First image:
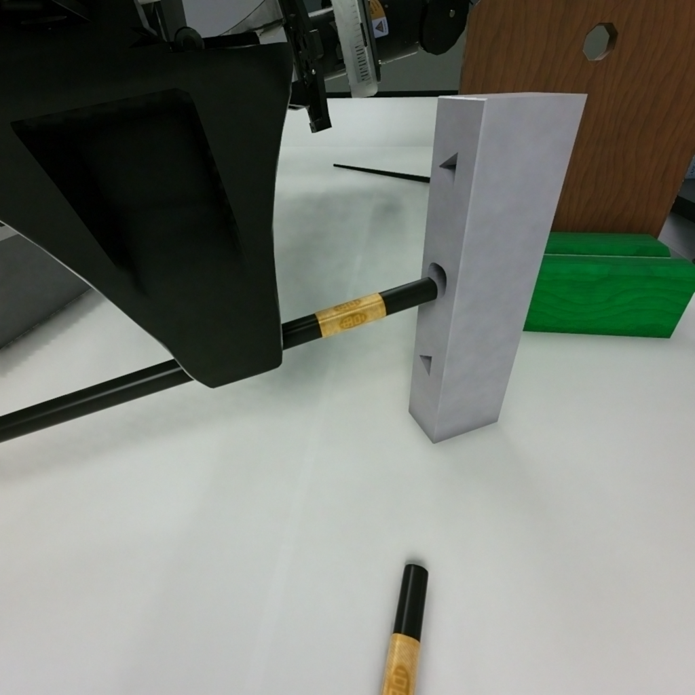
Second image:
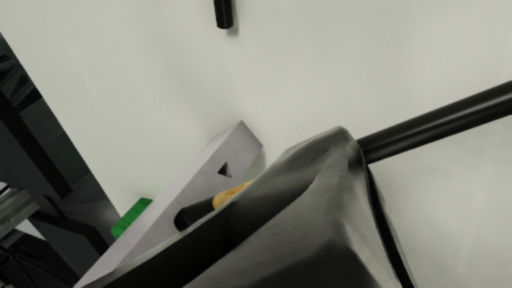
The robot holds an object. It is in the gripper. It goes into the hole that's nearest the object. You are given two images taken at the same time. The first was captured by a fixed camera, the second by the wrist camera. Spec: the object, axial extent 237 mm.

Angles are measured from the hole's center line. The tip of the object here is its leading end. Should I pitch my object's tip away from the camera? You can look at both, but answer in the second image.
Yes.
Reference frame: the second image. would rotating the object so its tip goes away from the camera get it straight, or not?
yes
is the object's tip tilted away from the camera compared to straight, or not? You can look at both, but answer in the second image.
no
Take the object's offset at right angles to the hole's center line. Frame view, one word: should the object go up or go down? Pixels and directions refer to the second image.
down
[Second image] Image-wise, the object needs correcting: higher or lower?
Lower
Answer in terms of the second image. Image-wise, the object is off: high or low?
High
